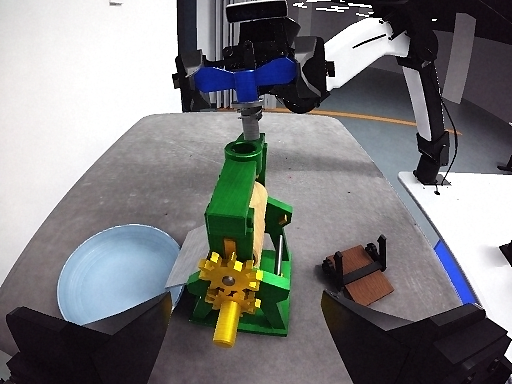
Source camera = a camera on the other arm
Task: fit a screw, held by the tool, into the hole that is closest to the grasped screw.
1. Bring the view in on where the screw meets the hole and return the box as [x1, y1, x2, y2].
[190, 70, 290, 170]
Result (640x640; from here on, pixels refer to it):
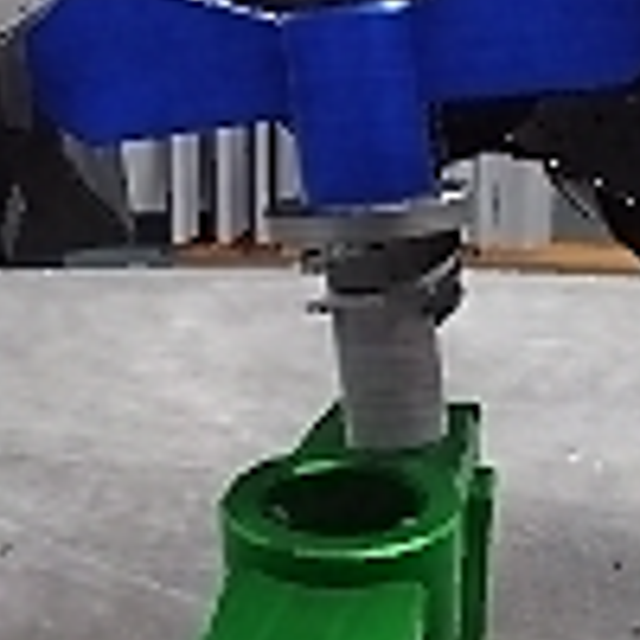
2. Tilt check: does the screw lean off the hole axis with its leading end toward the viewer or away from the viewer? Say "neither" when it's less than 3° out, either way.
Toward
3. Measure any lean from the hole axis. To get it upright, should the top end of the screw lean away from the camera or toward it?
toward
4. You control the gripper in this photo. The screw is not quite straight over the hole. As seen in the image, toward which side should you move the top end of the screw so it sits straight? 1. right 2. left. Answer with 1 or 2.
1
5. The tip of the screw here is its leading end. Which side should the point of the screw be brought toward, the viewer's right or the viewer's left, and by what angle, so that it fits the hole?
The viewer's left, 8°
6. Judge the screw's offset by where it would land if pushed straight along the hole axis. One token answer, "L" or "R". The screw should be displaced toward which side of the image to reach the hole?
L
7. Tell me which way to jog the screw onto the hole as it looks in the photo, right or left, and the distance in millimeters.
Left, 6.8 millimeters
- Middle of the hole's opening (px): (342, 497)
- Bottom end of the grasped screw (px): (399, 447)
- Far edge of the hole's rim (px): (344, 463)
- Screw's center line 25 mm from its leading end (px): (374, 241)
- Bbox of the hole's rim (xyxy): [260, 463, 424, 534]
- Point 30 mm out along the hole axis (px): (343, 264)
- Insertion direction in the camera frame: [-0.03, 0.81, 0.59]
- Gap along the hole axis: 8.2 mm
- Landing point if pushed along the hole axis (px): (397, 509)
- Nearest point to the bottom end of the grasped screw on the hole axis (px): (342, 436)
